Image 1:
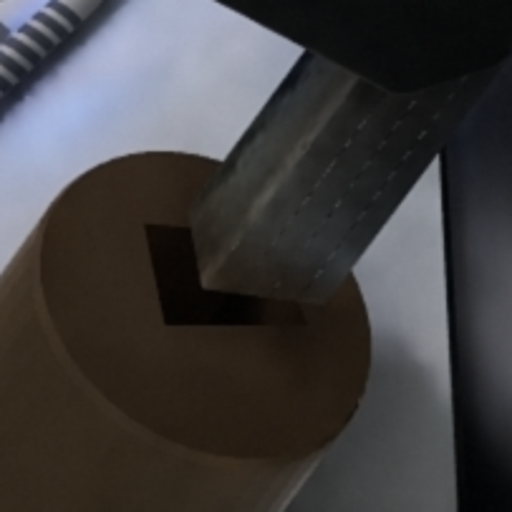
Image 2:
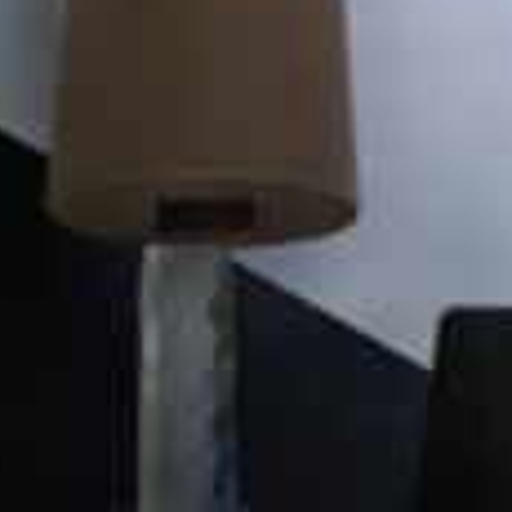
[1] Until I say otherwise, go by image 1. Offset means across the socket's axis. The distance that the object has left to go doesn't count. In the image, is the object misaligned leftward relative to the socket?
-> No

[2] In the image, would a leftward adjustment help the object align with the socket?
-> Yes

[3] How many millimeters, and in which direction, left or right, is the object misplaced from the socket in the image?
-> 1.4 mm, right

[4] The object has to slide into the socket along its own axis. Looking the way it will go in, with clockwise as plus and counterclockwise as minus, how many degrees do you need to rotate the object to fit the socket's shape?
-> -4°

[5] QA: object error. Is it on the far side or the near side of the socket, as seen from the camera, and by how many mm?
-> Near side, 1.7 mm
